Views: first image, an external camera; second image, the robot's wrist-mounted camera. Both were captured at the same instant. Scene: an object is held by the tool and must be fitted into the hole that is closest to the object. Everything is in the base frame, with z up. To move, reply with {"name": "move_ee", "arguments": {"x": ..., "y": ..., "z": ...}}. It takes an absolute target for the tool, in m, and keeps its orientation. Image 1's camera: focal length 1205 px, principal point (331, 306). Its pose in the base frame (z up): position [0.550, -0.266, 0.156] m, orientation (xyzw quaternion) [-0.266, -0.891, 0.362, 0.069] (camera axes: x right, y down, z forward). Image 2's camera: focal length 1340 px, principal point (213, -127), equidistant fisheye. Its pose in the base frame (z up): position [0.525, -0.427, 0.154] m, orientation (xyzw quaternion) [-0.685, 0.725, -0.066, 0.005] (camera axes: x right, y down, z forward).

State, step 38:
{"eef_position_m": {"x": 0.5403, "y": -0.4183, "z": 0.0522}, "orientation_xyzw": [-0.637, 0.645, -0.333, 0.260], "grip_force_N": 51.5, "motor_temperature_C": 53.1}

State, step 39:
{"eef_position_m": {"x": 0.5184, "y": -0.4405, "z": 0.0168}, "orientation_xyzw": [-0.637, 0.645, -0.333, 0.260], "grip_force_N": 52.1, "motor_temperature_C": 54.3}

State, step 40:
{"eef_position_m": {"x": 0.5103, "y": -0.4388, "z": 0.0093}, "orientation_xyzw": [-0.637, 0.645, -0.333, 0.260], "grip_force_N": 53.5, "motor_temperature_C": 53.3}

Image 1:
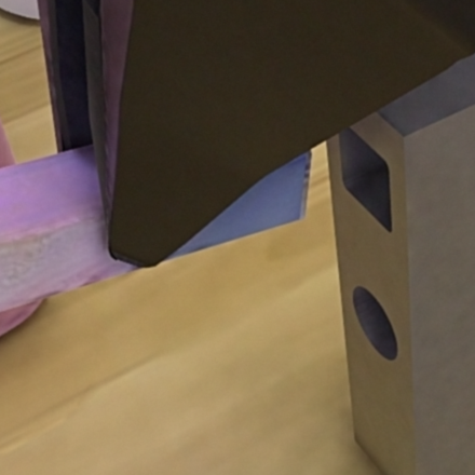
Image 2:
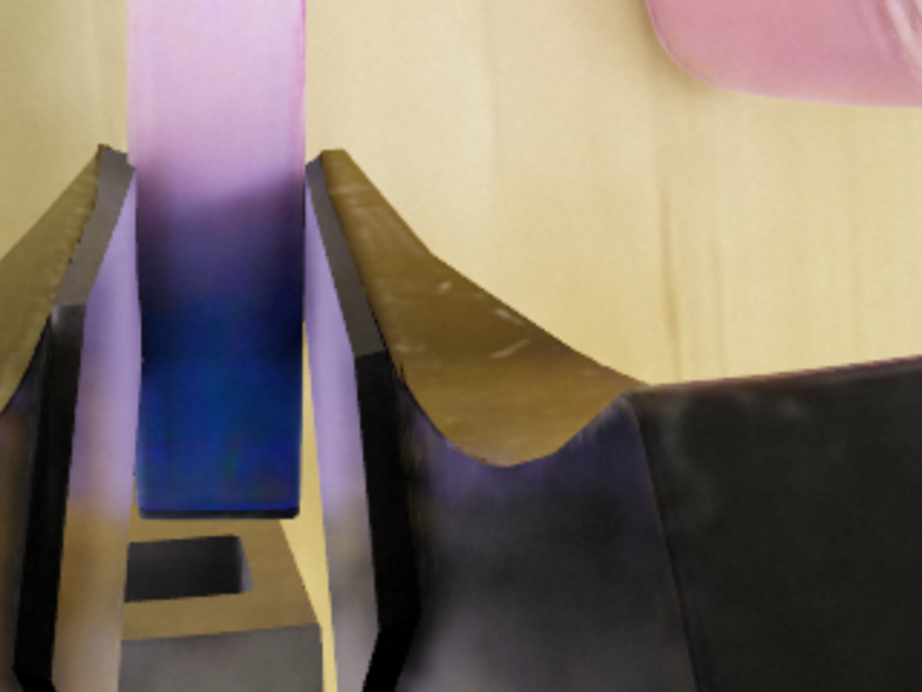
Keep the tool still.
{"name": "move_ee", "arguments": {"x": 0.5103, "y": -0.4388, "z": 0.0093}}
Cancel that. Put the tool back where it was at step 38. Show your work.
Now at {"x": 0.5103, "y": -0.4388, "z": 0.0093}
Move by {"x": 0.0300, "y": 0.0205, "z": 0.0429}
x: 0.5103 + 0.0300 = 0.5403
y: -0.4388 + 0.0205 = -0.4183
z: 0.0093 + 0.0429 = 0.0522
So: {"name": "move_ee", "arguments": {"x": 0.5403, "y": -0.4183, "z": 0.0522}}
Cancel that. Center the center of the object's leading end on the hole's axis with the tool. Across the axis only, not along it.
{"name": "move_ee", "arguments": {"x": 0.5103, "y": -0.4325, "z": 0.0020}}
